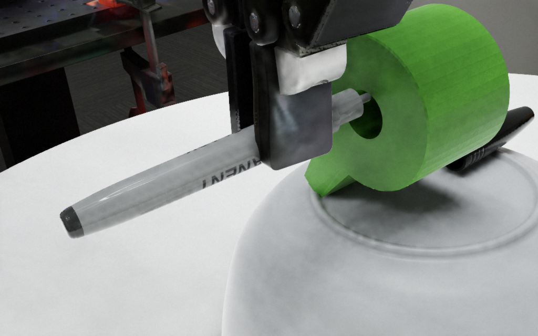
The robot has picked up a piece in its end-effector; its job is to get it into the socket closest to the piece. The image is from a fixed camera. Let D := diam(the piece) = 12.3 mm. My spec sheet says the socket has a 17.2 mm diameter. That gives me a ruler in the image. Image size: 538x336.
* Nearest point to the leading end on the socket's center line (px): (361, 115)
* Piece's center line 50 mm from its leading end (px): (236, 153)
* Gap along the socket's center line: 0.8 mm
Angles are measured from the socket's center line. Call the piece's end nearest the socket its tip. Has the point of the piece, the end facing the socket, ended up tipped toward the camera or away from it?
Toward the camera
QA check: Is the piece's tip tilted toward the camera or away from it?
The tip is tilted 8° toward the camera.
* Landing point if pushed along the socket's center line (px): (372, 95)
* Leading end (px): (370, 95)
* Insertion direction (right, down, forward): [0.78, -0.35, 0.52]
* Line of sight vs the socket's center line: 50 deg
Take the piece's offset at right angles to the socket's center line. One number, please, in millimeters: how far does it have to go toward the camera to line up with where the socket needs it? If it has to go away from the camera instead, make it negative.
-7.7 mm
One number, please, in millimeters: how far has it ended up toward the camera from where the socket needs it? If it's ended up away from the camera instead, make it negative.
+7.7 mm
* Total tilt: 8 deg
